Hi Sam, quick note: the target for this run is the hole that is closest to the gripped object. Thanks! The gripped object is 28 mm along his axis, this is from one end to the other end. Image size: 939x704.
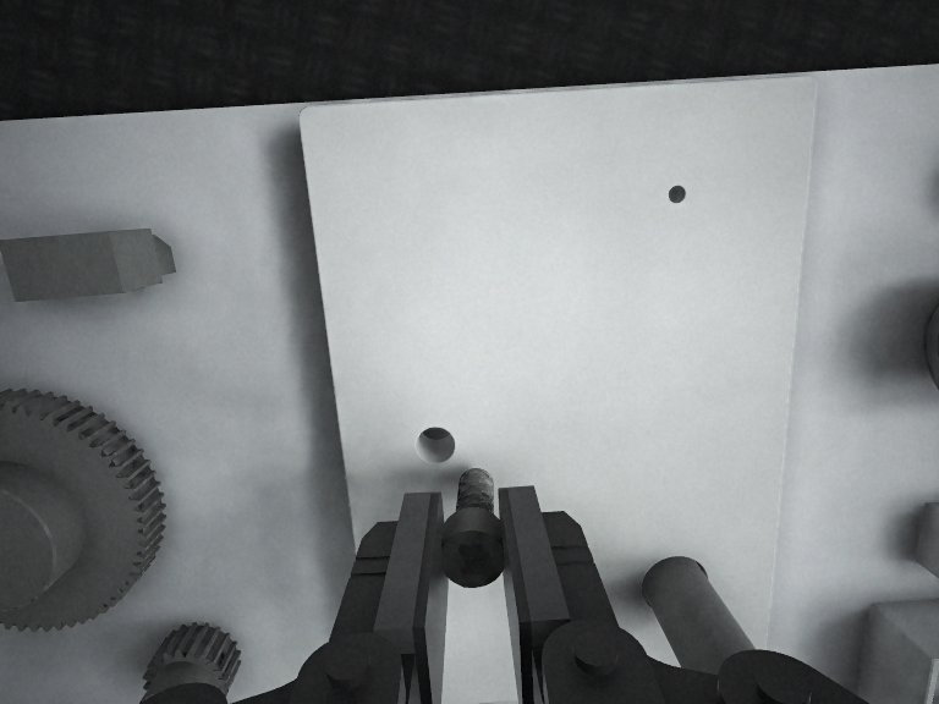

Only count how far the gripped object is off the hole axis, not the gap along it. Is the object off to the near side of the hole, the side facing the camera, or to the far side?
far
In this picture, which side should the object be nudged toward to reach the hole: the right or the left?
It should be nudged toward the left.
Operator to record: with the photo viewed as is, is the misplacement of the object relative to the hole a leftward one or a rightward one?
Rightward
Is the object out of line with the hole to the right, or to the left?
right
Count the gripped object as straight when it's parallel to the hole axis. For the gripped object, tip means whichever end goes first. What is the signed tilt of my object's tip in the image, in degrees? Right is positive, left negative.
4°
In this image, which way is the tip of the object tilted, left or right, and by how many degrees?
Right, 4 degrees
